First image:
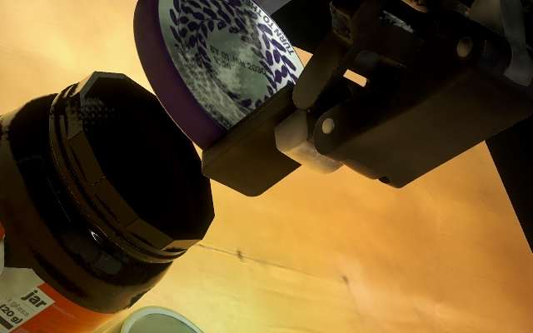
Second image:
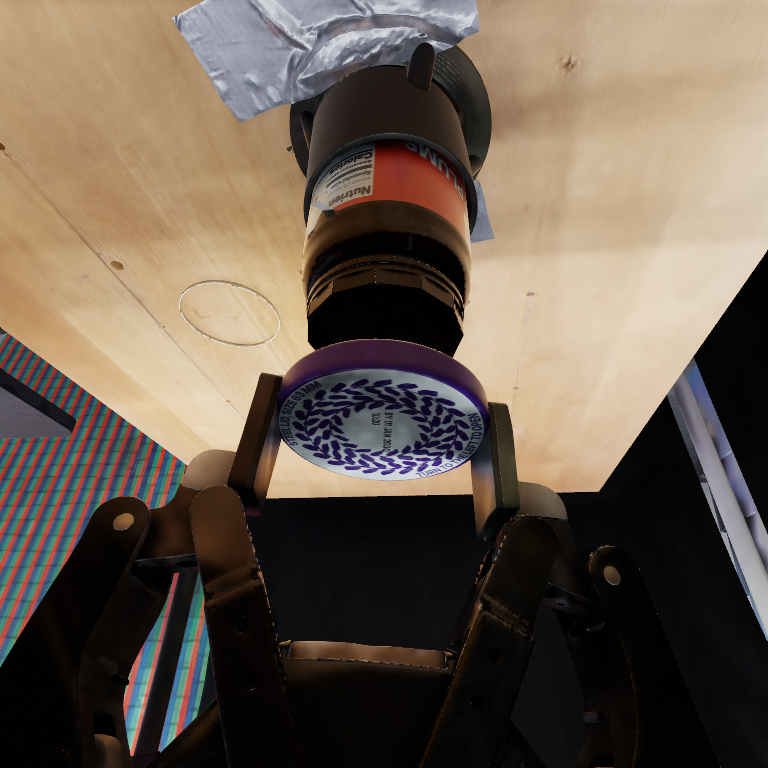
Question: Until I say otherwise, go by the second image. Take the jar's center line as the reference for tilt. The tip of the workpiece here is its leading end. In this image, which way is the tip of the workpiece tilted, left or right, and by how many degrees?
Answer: Right, 2 degrees

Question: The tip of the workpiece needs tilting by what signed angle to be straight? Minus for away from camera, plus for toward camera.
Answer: +5°

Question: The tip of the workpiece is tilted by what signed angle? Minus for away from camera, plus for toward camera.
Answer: -5°

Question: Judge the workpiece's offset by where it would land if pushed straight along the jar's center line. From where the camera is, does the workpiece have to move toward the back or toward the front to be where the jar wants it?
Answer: back

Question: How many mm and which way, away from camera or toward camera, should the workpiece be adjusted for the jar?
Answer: 10 mm away from the camera.

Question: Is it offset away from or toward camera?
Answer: Toward
